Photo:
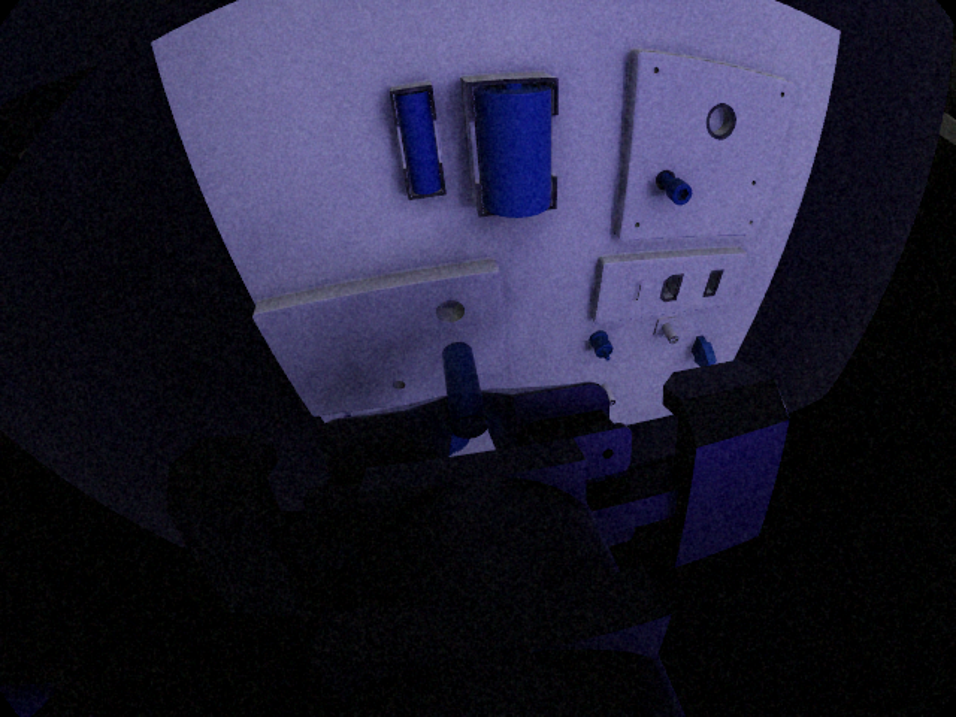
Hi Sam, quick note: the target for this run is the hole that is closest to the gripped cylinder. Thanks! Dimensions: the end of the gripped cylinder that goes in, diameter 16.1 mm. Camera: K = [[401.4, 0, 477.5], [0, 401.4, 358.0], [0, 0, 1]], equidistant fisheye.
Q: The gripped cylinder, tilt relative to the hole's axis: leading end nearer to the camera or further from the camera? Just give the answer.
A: further
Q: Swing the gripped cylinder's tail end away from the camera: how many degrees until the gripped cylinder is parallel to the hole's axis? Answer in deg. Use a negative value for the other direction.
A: +4.9
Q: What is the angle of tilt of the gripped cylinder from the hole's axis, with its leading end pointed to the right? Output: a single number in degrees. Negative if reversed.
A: -0.8
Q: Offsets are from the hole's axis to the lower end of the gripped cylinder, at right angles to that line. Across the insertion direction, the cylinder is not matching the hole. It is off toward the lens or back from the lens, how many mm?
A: Toward the lens, 2 mm.
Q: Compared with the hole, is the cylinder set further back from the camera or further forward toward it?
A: Further forward
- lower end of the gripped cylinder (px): (457, 353)
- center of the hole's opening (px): (450, 312)
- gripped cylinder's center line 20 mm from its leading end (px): (461, 380)
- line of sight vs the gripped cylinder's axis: 41.4 degrees
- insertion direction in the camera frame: [-0.13, -0.72, 0.68]
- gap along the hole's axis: 36 mm
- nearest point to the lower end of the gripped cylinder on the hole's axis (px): (456, 356)
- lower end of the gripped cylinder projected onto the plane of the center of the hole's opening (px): (451, 308)
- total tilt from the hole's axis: 4.9 degrees
